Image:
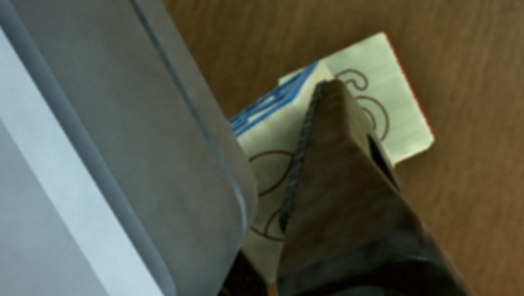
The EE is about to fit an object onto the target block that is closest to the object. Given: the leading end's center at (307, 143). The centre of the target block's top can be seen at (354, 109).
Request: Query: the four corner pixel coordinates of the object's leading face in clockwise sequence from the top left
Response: (219, 126), (321, 56), (398, 162), (295, 225)

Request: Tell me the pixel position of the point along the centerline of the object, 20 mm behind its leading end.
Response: (290, 176)

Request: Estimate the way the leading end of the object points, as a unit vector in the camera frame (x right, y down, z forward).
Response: [0.17, -0.28, 0.95]

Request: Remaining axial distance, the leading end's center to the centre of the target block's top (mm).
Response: Can't tell exactly from nearly end-on: probably 0 to 15 mm. A side view would settle it.

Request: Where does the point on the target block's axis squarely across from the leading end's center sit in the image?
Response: (352, 105)

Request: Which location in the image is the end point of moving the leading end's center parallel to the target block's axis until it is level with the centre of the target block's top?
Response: (312, 146)

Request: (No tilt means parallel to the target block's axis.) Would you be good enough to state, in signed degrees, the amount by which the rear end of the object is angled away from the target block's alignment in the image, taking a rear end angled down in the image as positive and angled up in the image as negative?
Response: +23°

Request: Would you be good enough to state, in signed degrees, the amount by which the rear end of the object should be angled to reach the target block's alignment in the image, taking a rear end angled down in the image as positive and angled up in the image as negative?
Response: -23°

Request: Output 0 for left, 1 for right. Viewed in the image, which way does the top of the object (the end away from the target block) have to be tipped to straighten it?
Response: 1

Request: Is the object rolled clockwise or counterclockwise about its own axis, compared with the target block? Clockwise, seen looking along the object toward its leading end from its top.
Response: counterclockwise

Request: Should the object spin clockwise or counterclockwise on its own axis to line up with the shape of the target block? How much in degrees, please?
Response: 9° clockwise

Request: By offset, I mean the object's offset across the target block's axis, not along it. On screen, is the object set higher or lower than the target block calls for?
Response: lower

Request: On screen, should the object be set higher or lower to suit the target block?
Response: higher
